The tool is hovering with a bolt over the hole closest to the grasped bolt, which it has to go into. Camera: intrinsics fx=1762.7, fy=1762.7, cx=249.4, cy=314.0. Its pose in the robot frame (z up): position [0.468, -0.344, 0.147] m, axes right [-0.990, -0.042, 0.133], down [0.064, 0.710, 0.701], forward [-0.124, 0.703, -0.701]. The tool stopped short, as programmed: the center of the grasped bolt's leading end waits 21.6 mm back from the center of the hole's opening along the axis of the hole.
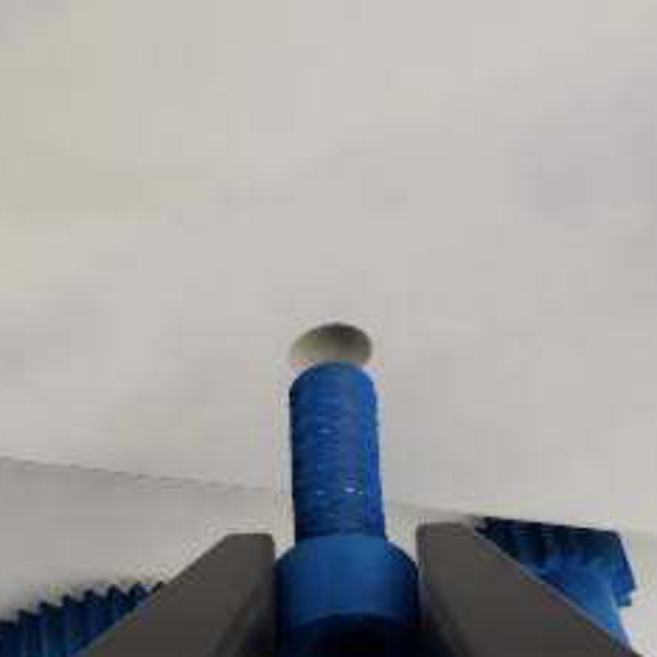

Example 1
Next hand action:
Swing the bolt's rear end 6.8 degrees to the right, pivoting on its leading end. Shift the bolt 0.5 mm to the right and 18.6 mm further from the camera. Then push it straight in.

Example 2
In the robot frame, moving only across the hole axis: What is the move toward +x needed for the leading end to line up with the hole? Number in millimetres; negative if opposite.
-4.7

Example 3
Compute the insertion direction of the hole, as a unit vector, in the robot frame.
[0.00, 0.00, -1.00]

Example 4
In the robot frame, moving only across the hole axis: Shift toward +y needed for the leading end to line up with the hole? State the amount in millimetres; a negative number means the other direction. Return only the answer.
18.0

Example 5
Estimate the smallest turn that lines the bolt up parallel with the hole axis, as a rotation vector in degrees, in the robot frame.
[2, -7, 0]
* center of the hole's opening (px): [329, 354]
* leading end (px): [332, 391]
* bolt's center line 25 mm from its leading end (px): [348, 627]
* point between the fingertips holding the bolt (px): [365, 562]
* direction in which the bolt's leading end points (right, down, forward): [-0.02, -0.72, 0.69]
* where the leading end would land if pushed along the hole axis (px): [296, 230]
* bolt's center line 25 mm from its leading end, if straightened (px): [384, 621]
